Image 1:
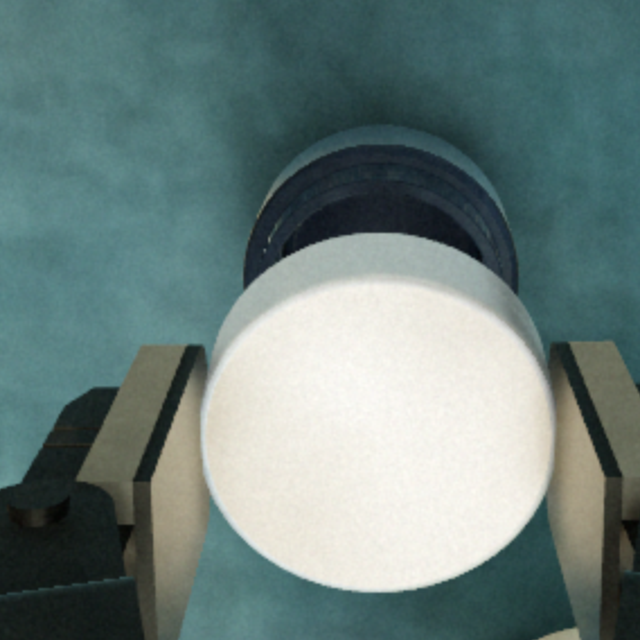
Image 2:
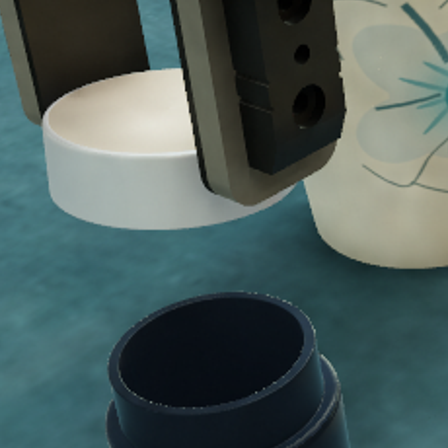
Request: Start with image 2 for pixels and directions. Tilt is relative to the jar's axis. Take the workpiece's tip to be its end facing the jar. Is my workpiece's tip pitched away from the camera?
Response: No.
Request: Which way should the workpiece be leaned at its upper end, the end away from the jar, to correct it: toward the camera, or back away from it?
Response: Toward the camera
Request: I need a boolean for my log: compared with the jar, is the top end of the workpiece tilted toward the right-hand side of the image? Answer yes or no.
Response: yes
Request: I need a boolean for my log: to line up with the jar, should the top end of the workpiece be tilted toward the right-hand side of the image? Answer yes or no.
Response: no
